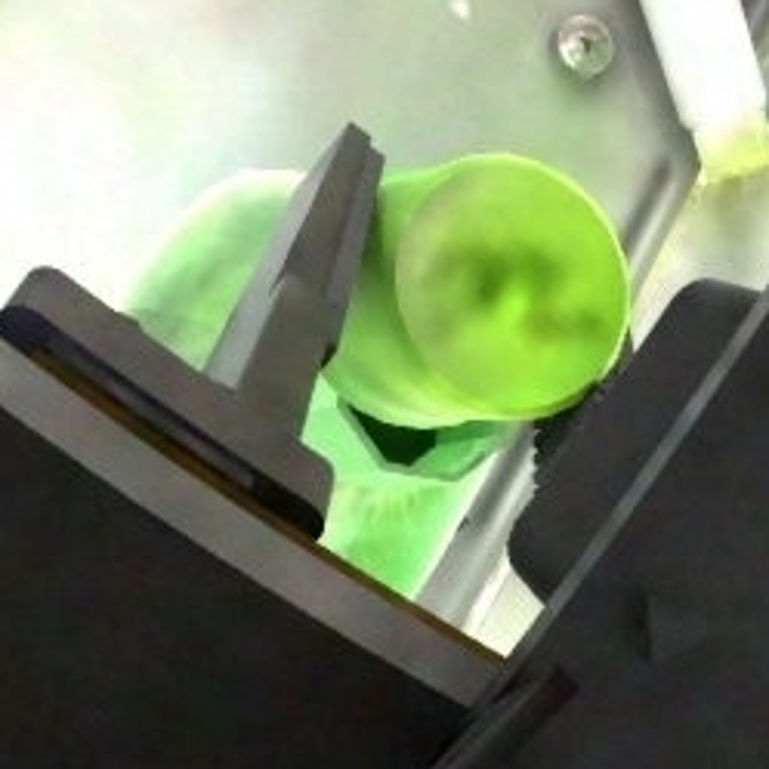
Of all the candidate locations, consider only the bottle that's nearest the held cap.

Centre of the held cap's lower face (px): x=416, y=298
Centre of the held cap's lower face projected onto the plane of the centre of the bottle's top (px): x=381, y=313
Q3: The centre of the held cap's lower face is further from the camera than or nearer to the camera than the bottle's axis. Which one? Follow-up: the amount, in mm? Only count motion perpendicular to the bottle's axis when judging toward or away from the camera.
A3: Nearer, 3.9 mm
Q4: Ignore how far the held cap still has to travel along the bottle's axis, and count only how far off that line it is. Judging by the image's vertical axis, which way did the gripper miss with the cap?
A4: Up
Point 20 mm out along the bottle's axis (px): x=484, y=371
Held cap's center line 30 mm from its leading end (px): x=500, y=268
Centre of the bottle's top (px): x=432, y=385
